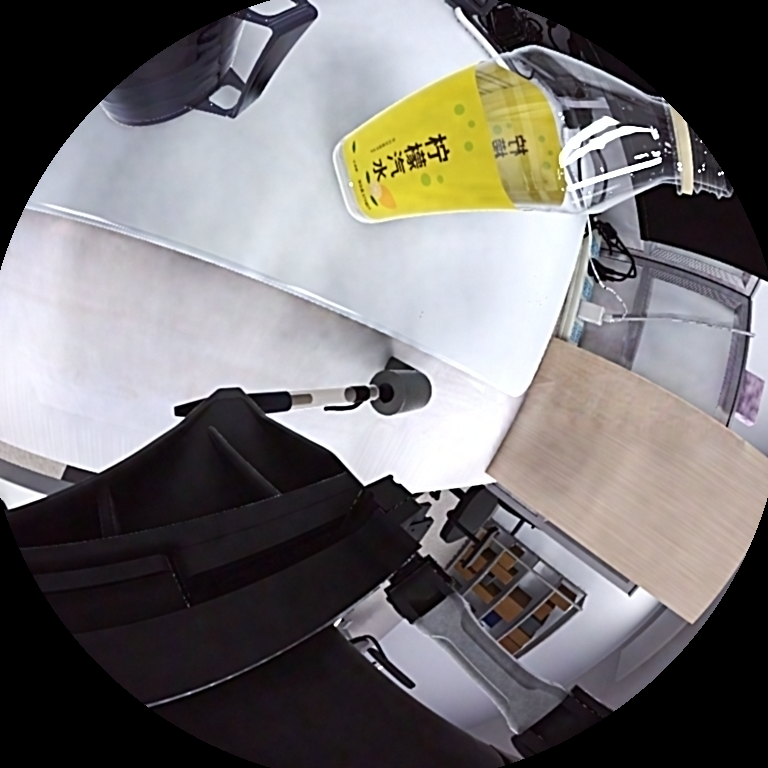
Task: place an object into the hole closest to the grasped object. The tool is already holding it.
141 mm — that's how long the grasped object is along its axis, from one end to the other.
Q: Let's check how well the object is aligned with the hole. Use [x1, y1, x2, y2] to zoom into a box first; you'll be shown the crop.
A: [330, 330, 430, 430]
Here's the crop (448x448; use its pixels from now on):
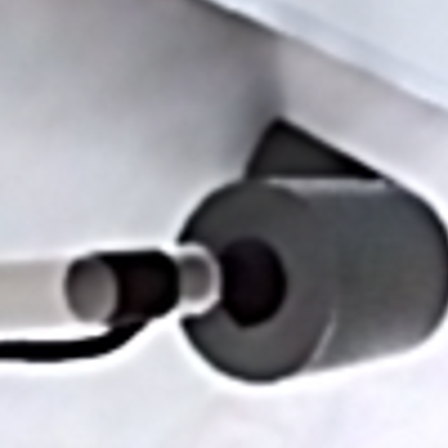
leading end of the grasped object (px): (233, 275)
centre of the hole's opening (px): (249, 283)
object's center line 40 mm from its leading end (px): (59, 292)
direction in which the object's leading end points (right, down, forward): [0.60, -0.04, 0.80]
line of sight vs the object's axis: 38 deg
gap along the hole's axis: 0 mm
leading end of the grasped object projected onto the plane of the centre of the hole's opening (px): (235, 274)
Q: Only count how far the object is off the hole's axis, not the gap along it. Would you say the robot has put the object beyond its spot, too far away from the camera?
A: Yes
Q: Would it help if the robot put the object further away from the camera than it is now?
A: No
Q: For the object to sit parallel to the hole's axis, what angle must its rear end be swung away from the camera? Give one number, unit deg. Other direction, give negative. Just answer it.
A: -1
